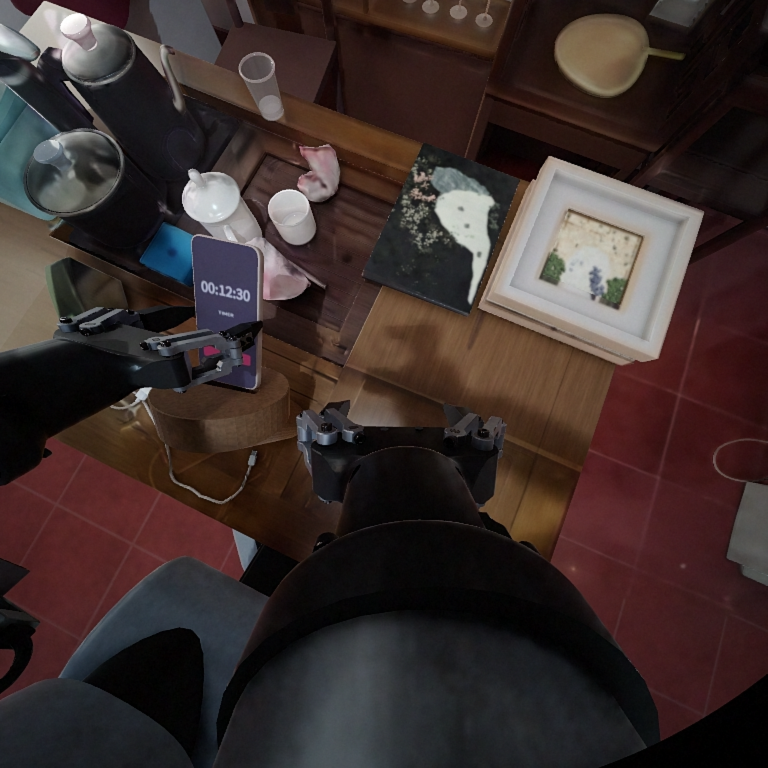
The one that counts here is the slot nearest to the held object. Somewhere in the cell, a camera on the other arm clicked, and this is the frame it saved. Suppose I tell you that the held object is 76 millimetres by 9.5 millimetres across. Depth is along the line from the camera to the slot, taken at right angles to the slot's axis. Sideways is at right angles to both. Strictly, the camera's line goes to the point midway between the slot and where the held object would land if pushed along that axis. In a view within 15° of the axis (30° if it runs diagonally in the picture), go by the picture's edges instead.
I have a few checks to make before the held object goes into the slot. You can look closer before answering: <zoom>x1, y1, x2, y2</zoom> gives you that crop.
<zoom>100, 160, 360, 420</zoom>
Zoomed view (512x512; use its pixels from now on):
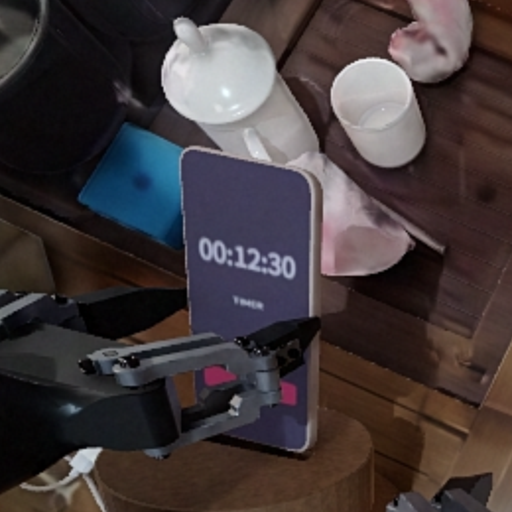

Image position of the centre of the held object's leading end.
[257, 441]

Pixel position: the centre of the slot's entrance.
[251, 444]

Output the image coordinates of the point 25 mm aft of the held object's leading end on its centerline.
[256, 403]

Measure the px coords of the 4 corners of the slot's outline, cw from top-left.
[183, 436], [199, 428], [316, 453], [305, 461]

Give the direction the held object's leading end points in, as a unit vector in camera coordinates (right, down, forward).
[-0.20, 0.92, 0.34]

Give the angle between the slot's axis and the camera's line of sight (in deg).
63

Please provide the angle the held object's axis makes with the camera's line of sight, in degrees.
67

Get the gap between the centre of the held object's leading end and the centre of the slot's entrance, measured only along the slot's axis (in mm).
0.7

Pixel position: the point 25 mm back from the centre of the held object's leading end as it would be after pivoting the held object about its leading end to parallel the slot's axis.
[252, 404]

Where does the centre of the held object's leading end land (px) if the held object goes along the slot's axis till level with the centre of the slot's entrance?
[257, 442]

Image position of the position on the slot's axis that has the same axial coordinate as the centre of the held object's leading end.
[250, 443]

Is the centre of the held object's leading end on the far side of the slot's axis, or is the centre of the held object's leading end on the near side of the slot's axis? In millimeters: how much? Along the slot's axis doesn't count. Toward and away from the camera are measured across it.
Can't tell exactly from this view: somewhere between 2.0 mm to the near side and 10.0 mm to the far side. A closer look or another angle would help.

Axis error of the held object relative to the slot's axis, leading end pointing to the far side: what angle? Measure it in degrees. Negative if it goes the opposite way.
-3

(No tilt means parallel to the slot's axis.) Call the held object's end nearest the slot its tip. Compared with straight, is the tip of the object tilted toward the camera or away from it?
The tip is tilted 3° toward the camera.

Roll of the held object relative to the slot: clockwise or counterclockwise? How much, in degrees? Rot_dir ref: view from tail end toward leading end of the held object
1° clockwise

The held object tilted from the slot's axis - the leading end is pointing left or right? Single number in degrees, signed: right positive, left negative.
-4
